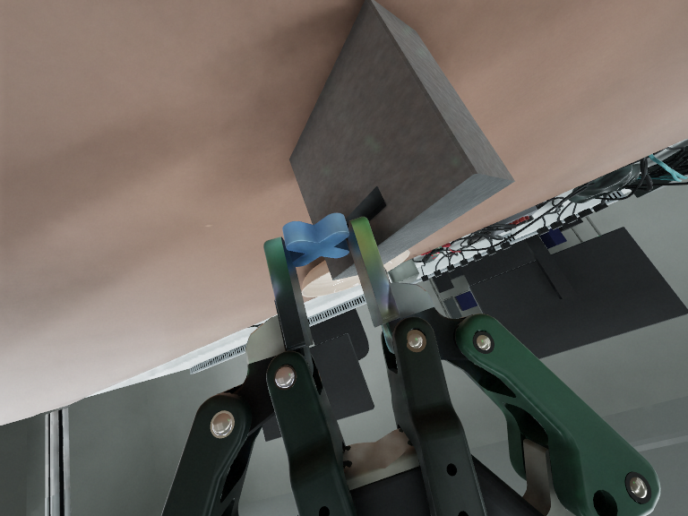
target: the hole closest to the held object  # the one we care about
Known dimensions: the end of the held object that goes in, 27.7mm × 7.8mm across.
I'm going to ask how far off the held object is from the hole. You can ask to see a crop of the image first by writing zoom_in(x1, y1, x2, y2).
zoom_in(260, 140, 420, 300)
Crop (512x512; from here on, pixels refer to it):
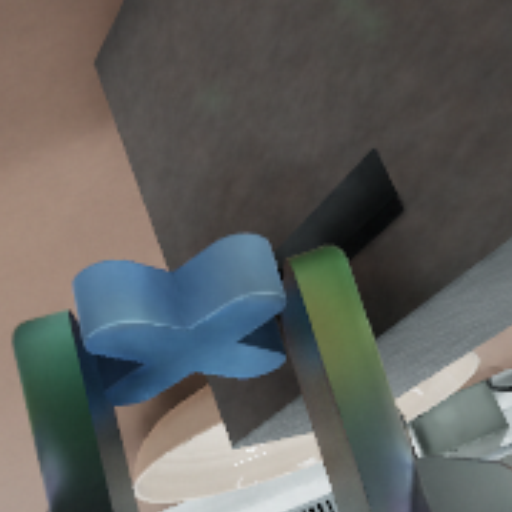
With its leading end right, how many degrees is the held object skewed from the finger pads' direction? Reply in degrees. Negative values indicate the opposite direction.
45
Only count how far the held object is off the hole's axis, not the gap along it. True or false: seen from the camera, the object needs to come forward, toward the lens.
True
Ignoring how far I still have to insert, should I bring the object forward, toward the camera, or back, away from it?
I should bring it forward.
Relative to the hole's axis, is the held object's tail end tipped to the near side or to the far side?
Near side
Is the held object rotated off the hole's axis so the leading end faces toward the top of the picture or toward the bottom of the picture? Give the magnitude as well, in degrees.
12° down
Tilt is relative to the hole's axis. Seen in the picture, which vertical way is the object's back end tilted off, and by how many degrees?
Up, 12°
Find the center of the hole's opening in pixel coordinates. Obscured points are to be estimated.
[323, 243]
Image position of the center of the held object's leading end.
[270, 343]
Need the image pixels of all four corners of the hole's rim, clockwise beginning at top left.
[375, 146], [405, 210], [279, 324], [257, 269]
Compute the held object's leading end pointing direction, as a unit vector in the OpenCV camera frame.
[0.68, 0.09, 0.73]
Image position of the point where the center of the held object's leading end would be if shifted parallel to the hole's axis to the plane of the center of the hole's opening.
[322, 337]
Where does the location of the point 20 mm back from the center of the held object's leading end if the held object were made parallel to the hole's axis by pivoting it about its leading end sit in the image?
[139, 358]
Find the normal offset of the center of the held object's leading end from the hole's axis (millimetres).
13.3
